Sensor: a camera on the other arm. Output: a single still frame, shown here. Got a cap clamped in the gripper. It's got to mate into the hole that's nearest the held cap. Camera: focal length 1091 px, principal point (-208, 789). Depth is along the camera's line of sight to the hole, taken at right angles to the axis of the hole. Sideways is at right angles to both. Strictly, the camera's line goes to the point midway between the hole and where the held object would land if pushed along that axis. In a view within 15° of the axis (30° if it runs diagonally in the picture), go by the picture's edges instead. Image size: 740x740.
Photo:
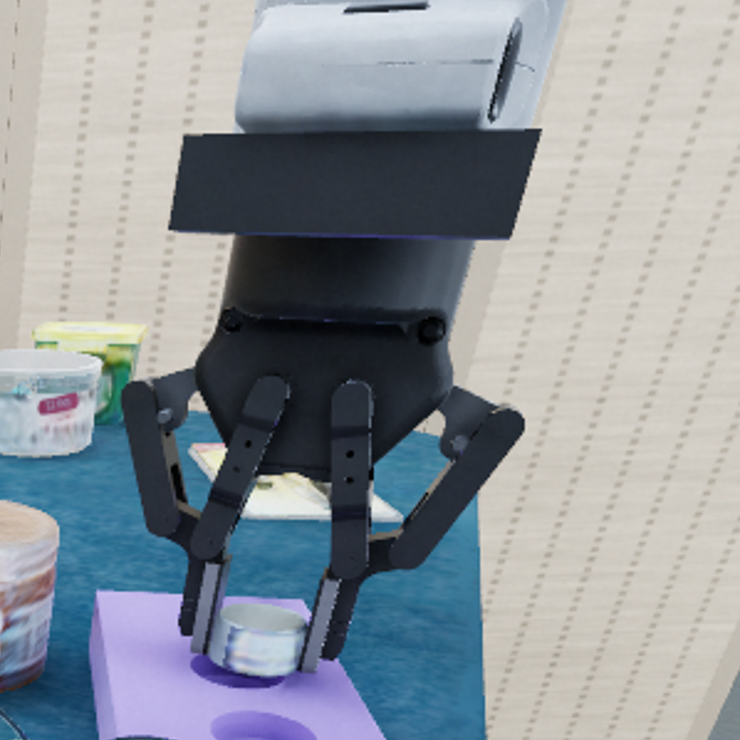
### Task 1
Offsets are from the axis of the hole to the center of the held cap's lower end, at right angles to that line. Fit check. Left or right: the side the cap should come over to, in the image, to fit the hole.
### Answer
Left
